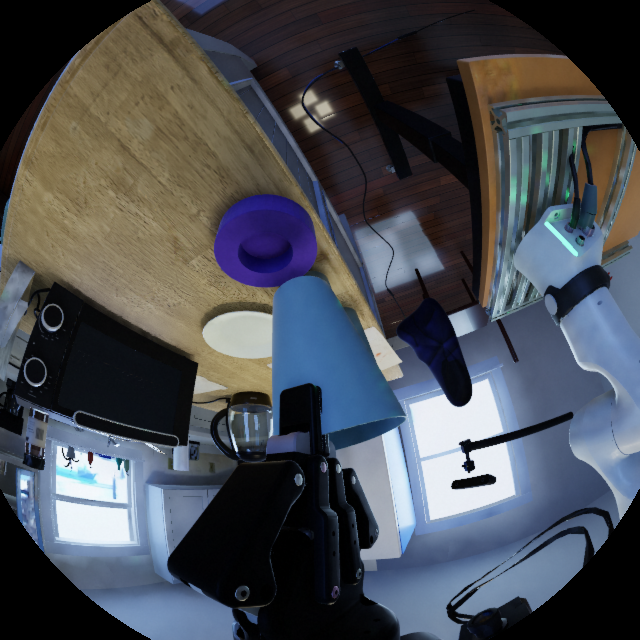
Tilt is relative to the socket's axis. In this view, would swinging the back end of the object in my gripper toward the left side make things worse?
No
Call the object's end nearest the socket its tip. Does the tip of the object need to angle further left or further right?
Further right
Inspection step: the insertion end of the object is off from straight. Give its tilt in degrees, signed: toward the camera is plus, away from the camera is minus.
-5°
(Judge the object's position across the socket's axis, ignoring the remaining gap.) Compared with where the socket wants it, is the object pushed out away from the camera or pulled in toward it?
Pulled in
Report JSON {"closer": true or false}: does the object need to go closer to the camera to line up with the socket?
{"closer": false}
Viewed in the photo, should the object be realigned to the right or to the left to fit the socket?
Left
